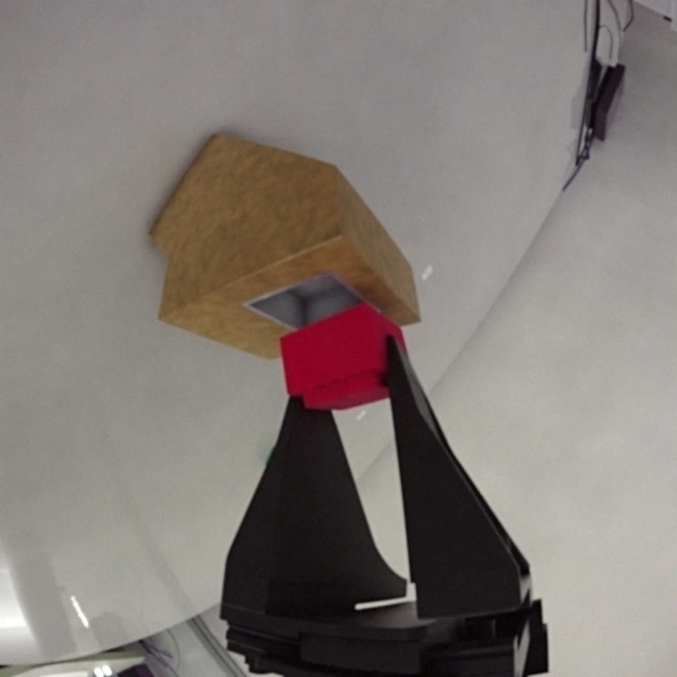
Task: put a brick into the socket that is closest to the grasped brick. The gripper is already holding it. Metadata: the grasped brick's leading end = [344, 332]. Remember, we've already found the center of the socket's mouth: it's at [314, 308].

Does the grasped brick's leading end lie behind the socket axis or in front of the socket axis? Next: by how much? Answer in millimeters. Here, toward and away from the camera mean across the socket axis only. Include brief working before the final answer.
Leading end at [344, 332], socket at [314, 308]
Gap along the axis ≈ 9.5 mm
Pushed straight in, it lands at [342, 307]
Its miss has a component of 1.3 px away from the viewer
Scale that way ≈ 1.23 px/mm
Offset = 1.3 / 1.23 = 1.1 mm
Final answer: 1.1 mm behind
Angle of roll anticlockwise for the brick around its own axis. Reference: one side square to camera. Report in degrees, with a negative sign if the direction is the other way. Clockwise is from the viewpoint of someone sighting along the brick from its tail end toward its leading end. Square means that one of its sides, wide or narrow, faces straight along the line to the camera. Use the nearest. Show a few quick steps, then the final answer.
Across its leading end, its midline runs from [306, 347] to [386, 316]
Square to the camera, that would run from [299, 342] to [389, 323]
So it's rolled about 25° anticlockwise
Final answer: 25
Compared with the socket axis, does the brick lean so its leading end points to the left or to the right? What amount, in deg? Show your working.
Leading end at [344, 332]
20 mm back along its center line: [355, 389]
If it were straight, that would be at [348, 390]
The difference has a component of 7.2 px to the right
At about 3.07 px/mm, that's 7.2 / 3.07 = 2.3 mm
Its tail end leans asin(2.3 / 20) = 7° that way, so its leading end points to the left
Final answer: 7° left
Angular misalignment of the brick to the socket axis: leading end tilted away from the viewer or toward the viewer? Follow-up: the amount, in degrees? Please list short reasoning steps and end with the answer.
If it were straight, the brick would be seen about 69° from end-on
It's seen about 69° from end-on
Its tail end leans 69 - 69 = 0°
Final answer: 0°
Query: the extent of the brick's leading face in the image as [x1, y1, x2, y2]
[278, 301, 401, 354]
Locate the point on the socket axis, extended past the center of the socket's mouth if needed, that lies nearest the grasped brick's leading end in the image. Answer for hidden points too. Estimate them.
[315, 333]
